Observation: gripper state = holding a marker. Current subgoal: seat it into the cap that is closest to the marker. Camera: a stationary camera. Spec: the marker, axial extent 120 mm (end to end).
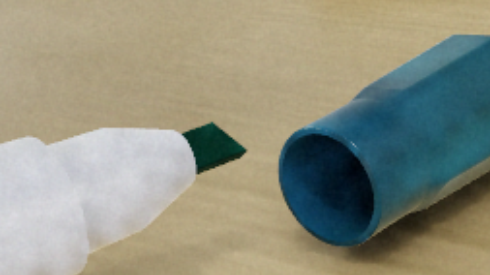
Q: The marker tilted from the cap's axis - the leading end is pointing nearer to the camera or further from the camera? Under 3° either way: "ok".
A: nearer
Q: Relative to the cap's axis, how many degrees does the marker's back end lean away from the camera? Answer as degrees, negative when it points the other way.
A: 12.0
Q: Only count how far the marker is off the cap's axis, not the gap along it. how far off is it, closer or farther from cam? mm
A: farther, 6.5 mm
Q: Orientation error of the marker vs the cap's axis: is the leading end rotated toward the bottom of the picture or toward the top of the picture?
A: down
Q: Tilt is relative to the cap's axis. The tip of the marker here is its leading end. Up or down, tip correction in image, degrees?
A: Up 6.4°
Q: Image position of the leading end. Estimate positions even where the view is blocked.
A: (238, 144)
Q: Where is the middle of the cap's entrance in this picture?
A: (327, 188)
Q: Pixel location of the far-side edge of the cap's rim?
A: (291, 206)
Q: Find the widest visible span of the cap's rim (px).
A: 115 px
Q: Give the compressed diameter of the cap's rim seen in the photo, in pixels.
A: 82 px
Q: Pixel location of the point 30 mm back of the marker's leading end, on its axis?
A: (8, 231)
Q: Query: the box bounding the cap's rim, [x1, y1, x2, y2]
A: [282, 133, 373, 241]
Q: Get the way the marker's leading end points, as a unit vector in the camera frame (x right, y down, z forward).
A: [0.81, -0.33, 0.47]
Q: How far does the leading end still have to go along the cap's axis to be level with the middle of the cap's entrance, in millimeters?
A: 2.6 mm
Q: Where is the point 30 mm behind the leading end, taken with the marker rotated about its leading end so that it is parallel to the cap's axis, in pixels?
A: (46, 244)
